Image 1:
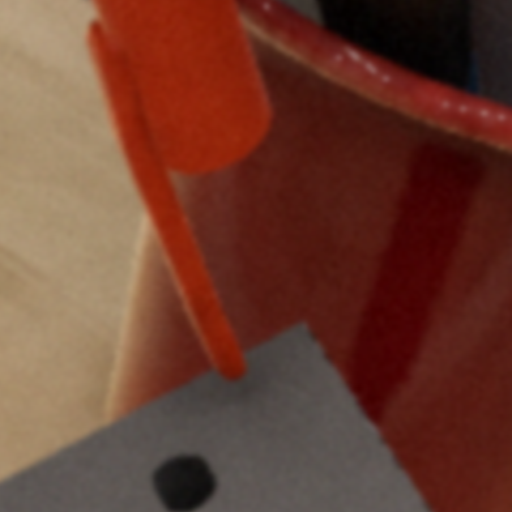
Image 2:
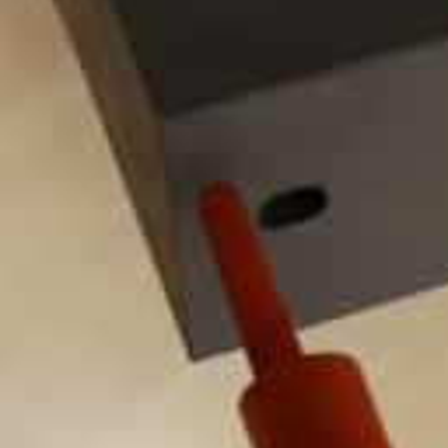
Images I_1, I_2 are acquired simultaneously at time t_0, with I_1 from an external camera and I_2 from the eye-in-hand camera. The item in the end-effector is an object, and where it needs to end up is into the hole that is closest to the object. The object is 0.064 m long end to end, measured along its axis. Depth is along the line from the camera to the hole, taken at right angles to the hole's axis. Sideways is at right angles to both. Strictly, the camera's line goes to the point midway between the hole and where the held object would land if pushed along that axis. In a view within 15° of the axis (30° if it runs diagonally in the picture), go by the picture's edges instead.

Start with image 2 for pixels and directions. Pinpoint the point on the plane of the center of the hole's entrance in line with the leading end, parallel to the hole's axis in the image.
[207, 173]
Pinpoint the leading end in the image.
[213, 189]
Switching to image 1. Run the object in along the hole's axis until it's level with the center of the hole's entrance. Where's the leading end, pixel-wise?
[238, 385]
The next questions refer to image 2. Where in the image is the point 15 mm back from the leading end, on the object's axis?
[270, 340]
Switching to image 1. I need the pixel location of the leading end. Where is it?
[233, 372]
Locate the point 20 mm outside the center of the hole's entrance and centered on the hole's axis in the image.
[105, 316]
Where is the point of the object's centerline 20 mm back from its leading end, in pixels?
[159, 191]
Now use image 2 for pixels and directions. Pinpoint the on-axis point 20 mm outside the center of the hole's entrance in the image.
[375, 403]
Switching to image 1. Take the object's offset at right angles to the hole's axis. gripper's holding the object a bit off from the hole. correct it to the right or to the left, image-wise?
to the left
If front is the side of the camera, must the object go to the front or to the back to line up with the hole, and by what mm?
To the front, 7.7 mm.
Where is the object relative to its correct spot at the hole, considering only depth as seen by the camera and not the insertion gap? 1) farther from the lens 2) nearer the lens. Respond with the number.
1
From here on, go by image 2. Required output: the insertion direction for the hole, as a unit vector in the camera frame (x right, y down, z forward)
[-0.31, -0.70, 0.64]
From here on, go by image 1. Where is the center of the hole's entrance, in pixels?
[184, 482]
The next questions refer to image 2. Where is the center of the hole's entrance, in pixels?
[292, 207]
